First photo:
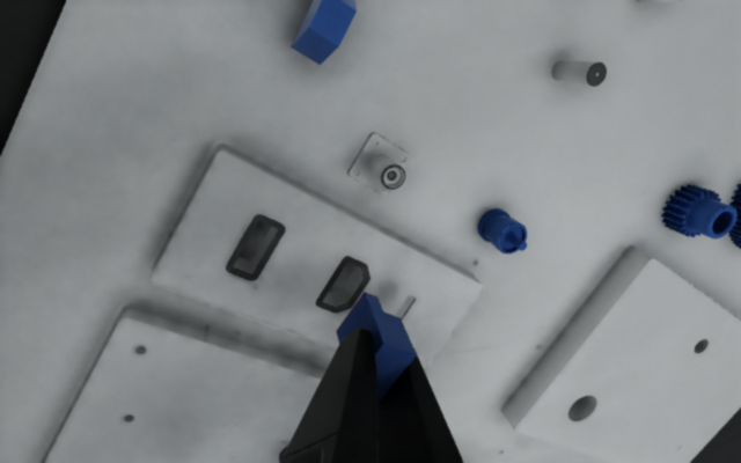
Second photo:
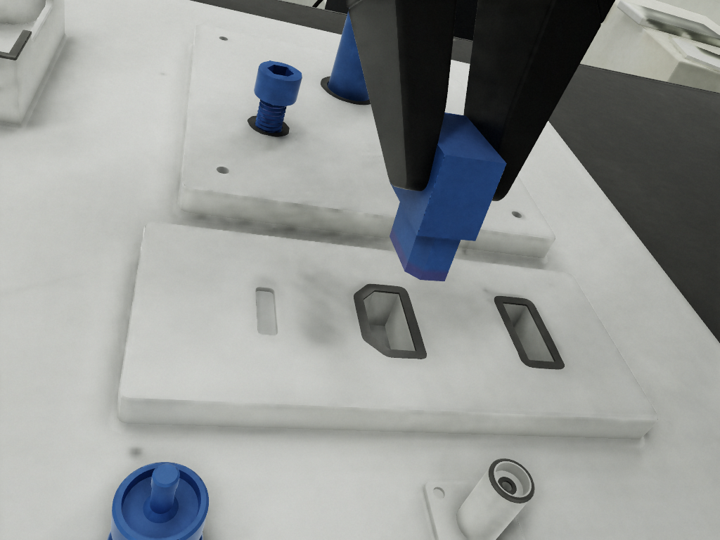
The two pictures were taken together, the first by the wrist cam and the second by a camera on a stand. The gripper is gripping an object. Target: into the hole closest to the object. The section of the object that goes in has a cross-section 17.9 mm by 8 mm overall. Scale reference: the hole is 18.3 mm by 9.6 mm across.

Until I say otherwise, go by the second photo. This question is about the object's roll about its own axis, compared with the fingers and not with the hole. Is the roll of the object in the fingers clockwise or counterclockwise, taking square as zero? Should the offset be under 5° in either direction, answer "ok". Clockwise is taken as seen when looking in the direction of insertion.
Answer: ok

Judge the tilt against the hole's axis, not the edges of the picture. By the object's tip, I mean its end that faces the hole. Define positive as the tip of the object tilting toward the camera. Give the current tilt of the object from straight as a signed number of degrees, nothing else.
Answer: 4

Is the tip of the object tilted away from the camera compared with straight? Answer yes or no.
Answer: no

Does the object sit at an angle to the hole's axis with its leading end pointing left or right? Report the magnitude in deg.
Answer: 4° right

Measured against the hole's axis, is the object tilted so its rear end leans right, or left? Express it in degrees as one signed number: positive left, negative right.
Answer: 4
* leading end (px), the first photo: (359, 315)
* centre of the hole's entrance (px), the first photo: (345, 286)
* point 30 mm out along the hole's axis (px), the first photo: (366, 334)
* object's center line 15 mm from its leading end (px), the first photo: (370, 346)
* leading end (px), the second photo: (414, 255)
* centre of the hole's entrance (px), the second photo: (387, 318)
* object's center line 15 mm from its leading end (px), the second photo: (436, 191)
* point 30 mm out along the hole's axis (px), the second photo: (433, 213)
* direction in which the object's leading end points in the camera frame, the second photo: [-0.23, 0.81, 0.54]
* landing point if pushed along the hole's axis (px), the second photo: (386, 319)
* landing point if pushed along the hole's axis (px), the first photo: (346, 286)
